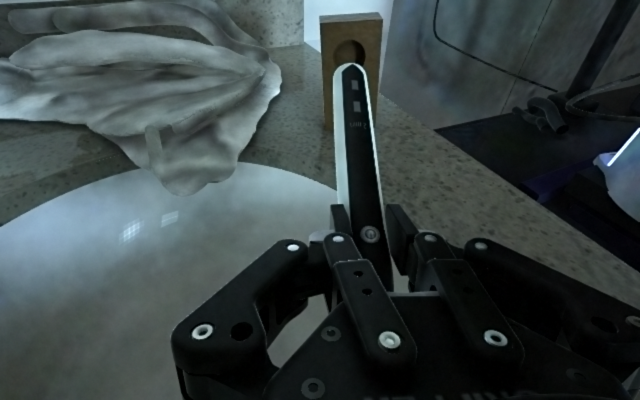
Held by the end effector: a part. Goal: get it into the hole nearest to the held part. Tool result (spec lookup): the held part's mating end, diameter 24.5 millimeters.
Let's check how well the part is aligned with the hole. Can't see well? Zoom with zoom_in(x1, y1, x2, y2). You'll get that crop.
zoom_in(260, 0, 490, 230)
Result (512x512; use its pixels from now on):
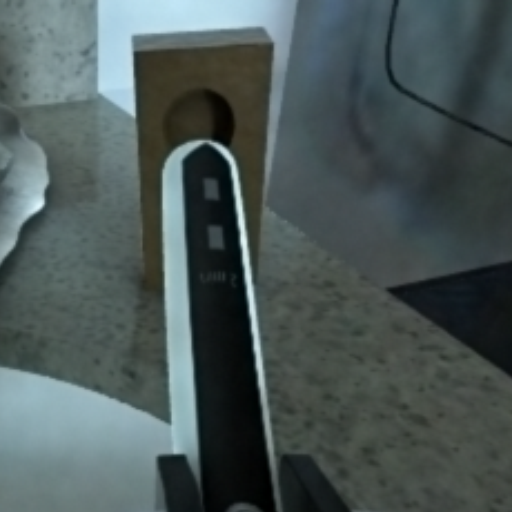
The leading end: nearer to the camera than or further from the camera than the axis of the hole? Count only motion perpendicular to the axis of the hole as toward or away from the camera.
Nearer
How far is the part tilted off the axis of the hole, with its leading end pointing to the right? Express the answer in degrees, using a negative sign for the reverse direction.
6
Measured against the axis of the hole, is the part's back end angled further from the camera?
Yes
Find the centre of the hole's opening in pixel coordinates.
[198, 128]
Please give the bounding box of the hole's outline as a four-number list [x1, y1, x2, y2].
[161, 88, 234, 166]
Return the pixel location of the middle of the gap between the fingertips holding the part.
[228, 490]
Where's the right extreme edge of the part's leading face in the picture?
[234, 159]
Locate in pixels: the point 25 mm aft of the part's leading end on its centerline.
[204, 227]
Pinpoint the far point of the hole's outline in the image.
[207, 164]
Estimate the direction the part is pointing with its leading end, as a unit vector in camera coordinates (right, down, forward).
[-0.03, -0.89, 0.46]
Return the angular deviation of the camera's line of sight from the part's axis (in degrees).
42
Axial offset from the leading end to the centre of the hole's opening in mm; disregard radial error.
52.2 mm
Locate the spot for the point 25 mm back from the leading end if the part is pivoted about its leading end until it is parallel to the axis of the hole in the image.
[206, 201]
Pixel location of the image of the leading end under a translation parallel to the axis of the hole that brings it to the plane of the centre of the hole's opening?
[185, 115]
